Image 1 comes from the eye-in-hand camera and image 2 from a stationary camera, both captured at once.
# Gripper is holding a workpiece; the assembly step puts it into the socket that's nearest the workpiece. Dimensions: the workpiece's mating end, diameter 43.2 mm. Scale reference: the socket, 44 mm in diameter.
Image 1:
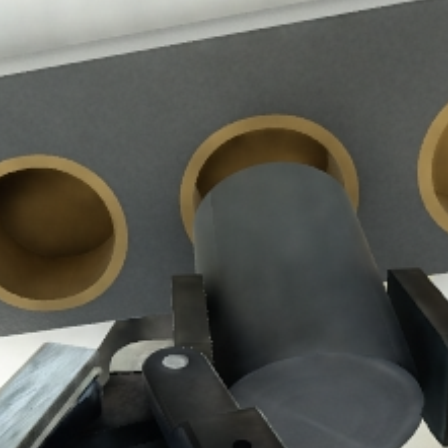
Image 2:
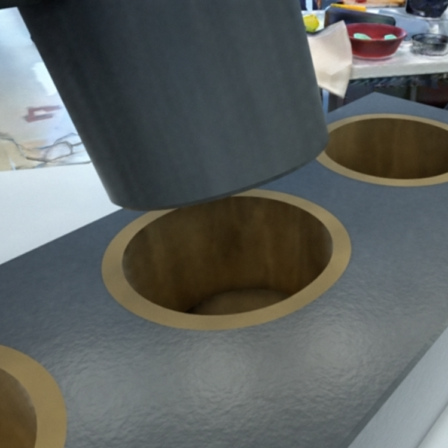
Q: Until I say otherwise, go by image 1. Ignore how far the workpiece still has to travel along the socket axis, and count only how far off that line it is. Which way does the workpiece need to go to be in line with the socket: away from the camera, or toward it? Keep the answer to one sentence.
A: It needs to go away from the camera.
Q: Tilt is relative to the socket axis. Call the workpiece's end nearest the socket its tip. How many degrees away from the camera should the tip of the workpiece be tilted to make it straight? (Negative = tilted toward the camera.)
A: 16°
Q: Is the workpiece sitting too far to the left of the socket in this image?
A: Yes
